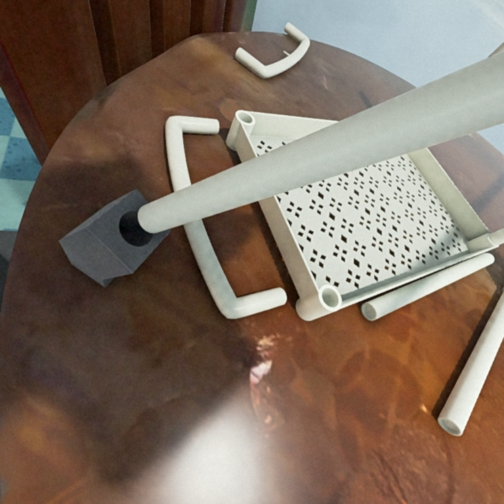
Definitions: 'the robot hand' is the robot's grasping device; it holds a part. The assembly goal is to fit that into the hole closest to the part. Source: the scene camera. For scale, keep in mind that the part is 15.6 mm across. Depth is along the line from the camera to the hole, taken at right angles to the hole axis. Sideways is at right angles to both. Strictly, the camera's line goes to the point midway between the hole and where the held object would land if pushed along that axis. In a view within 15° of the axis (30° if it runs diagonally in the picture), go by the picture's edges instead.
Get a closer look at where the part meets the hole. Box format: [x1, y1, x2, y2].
[90, 120, 240, 270]
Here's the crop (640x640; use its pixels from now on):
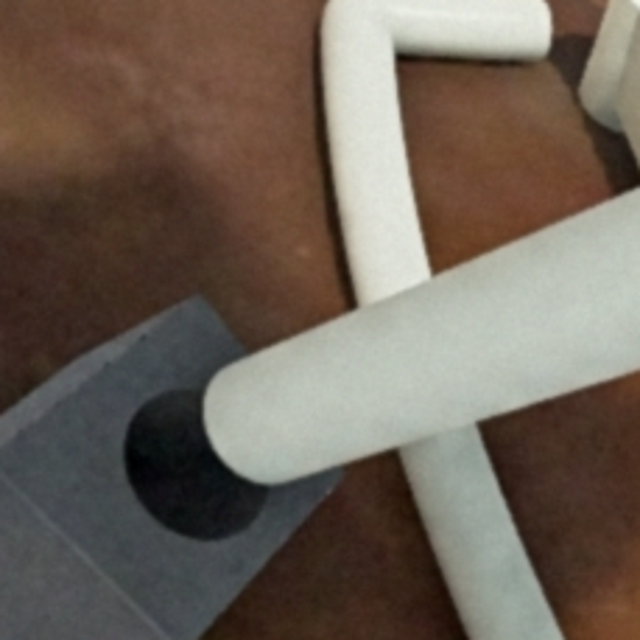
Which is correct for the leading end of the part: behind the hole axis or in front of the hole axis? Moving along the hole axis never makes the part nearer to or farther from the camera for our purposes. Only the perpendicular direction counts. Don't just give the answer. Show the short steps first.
Leading end at (260, 423), hole at (200, 464)
Gap along the axis ≈ 5.4 mm
Pushed straight in, it lands at (235, 433)
Its miss has a component of 45.1 px away from the viewer
Scale that way ≈ 6.84 px/mm
Offset = 45.1 / 6.84 = 6.6 mm
=> behind
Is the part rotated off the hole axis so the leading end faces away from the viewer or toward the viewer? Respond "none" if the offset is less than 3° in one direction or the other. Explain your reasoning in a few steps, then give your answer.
If it were straight, the part would be seen about 37° from end-on
It's seen about 38° from end-on
Its tail end leans 38 - 37 = 1° away from the viewer, so its leading end points toward the viewer
=> none
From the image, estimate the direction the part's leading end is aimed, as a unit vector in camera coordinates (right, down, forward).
[-0.82, 0.15, 0.55]
